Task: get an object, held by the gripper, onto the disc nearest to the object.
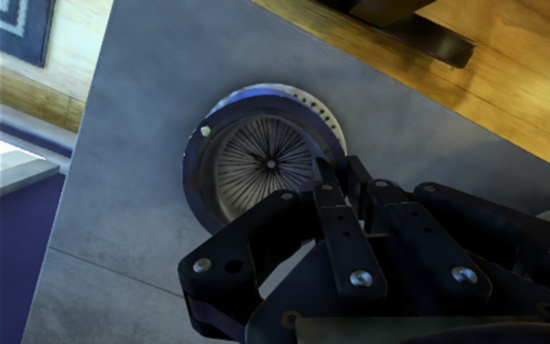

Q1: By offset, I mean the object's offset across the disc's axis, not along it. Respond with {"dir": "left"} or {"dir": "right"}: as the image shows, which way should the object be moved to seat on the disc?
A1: {"dir": "right"}
